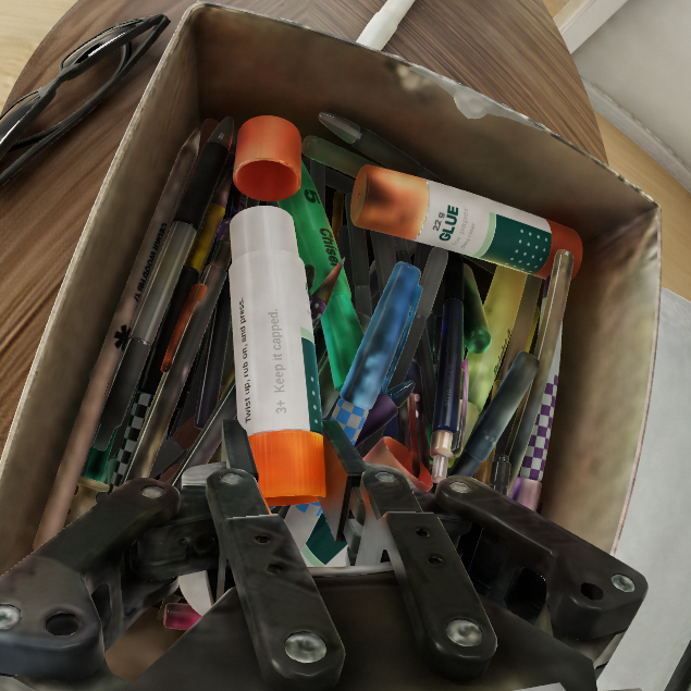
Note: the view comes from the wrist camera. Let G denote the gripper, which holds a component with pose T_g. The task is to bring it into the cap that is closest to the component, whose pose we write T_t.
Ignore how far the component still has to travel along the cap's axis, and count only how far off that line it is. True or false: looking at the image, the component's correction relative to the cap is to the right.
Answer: True
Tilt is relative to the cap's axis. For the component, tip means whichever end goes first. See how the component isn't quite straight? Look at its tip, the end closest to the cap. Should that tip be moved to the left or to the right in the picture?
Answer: Right
